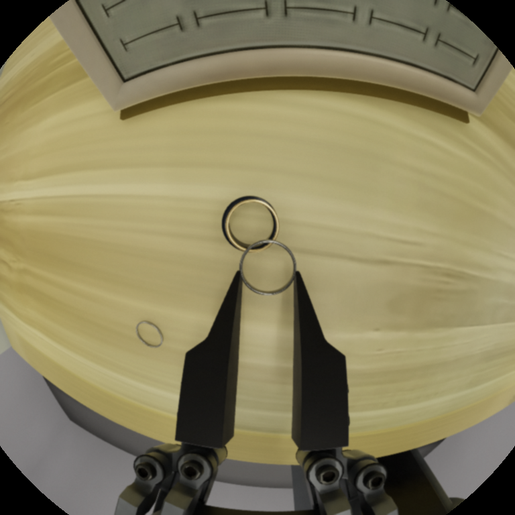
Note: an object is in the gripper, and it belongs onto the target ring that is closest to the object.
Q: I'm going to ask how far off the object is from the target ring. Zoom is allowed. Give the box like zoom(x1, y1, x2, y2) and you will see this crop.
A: zoom(170, 160, 360, 350)
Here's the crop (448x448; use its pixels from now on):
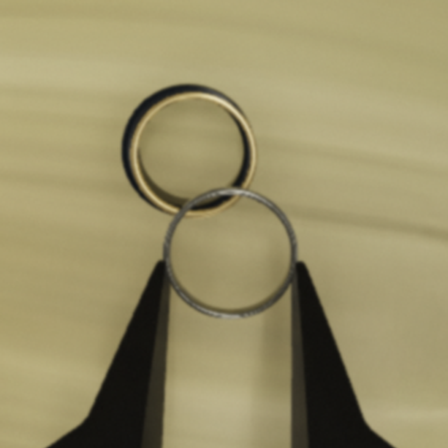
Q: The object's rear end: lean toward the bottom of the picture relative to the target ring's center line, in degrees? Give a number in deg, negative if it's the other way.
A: -3
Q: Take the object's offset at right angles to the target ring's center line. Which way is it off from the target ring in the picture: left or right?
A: Right
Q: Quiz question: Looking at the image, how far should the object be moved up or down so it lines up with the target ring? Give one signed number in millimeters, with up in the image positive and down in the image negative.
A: +14 mm
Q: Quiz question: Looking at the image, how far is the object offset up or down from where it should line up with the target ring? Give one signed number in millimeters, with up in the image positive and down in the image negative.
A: -14 mm
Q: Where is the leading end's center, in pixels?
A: (230, 252)
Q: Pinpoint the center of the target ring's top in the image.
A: (192, 156)
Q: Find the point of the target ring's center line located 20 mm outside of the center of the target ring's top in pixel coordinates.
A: (177, 175)
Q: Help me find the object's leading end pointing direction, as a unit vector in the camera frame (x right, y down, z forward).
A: [0.06, -0.21, 0.98]
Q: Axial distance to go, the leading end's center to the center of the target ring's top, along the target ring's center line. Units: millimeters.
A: Hard to tell when looking along the axis: roughly 5 to 16 mm. A look from the side would help.
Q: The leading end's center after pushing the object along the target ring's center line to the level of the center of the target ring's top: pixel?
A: (231, 239)
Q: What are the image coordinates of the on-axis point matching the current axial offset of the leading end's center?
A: (188, 162)
